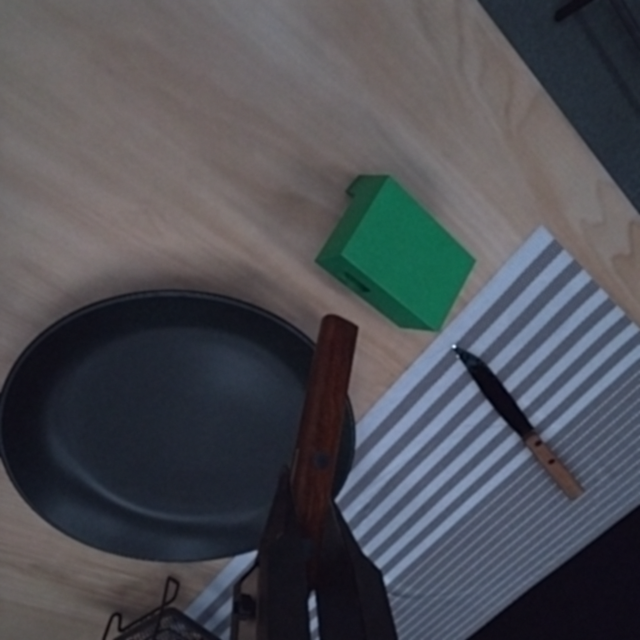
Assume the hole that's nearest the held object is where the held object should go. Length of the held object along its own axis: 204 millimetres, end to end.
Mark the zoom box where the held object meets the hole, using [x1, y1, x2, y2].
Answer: [210, 220, 450, 460]
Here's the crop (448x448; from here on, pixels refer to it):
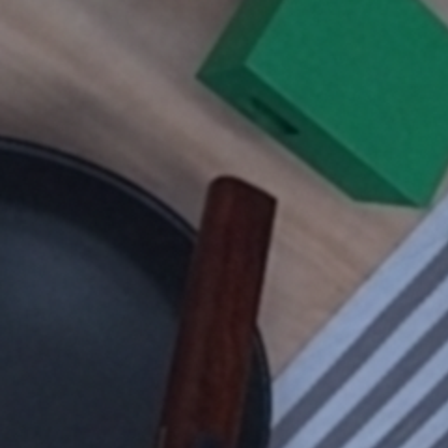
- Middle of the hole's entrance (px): (265,114)
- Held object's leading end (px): (241,189)
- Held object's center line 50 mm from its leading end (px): (203,392)
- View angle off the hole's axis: 71.7°
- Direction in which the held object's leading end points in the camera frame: [0.18, -0.82, 0.55]
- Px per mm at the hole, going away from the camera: 1.3
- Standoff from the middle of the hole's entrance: 19 mm
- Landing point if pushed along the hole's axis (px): (280,124)
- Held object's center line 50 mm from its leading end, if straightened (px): (133,373)

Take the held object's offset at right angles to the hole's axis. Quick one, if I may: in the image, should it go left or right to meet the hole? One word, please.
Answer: left

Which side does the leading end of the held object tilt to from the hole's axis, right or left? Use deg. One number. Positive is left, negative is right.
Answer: +16.2

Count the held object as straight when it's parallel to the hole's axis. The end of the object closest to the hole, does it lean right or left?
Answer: It leans left.

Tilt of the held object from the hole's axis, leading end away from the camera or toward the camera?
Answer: Away
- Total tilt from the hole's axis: 28.4°
